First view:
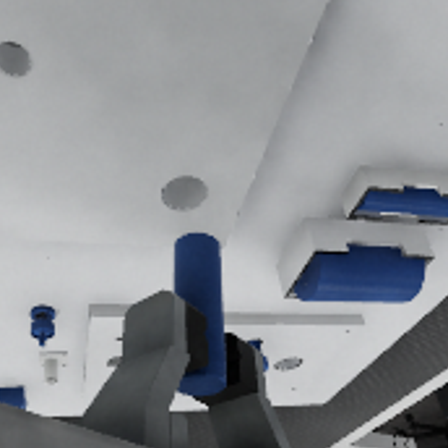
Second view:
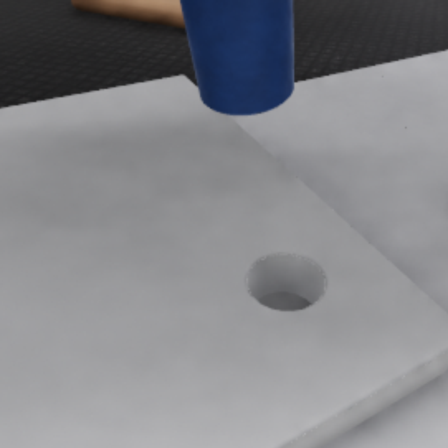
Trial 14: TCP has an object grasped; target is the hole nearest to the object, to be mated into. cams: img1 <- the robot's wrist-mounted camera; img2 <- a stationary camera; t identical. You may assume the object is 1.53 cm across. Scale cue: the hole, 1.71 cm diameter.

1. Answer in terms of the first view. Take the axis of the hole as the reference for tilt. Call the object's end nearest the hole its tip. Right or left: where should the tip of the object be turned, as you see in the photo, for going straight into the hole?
left
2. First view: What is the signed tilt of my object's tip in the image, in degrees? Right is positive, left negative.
7°
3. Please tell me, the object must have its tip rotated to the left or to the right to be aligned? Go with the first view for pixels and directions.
To the left.
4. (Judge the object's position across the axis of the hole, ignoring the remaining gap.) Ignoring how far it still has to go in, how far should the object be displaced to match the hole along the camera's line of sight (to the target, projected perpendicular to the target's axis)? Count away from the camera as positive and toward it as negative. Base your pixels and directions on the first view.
+11.7 mm
